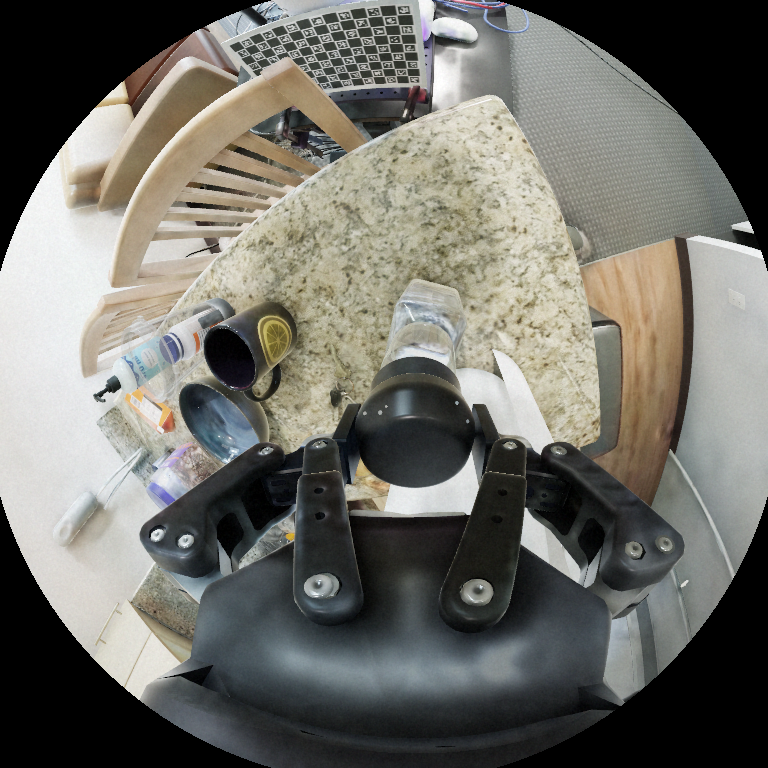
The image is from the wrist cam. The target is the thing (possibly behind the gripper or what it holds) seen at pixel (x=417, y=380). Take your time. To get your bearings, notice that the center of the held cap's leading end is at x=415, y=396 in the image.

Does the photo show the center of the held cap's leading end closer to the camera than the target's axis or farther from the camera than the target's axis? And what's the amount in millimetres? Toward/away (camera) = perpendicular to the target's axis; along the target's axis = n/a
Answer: farther, 0.3 mm
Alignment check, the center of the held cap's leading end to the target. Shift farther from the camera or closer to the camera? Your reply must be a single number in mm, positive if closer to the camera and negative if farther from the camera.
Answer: 0.3
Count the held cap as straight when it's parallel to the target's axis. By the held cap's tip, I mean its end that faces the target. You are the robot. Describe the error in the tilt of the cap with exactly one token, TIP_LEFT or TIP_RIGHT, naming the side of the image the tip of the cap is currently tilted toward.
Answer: TIP_LEFT
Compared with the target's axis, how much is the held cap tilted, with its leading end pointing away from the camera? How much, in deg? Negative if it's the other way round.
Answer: -2.8
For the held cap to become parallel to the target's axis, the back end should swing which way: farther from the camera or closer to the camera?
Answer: closer
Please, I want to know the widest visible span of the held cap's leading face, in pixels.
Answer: 92 px
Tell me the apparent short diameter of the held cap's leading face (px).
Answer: 74 px
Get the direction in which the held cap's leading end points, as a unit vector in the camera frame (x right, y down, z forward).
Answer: [0.10, -0.56, 0.82]
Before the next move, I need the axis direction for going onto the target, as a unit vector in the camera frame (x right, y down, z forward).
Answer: [0.19, -0.50, 0.84]
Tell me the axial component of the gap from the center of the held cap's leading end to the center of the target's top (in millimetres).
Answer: 16.4 mm
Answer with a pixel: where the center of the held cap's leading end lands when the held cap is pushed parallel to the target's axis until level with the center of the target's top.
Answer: x=418, y=381
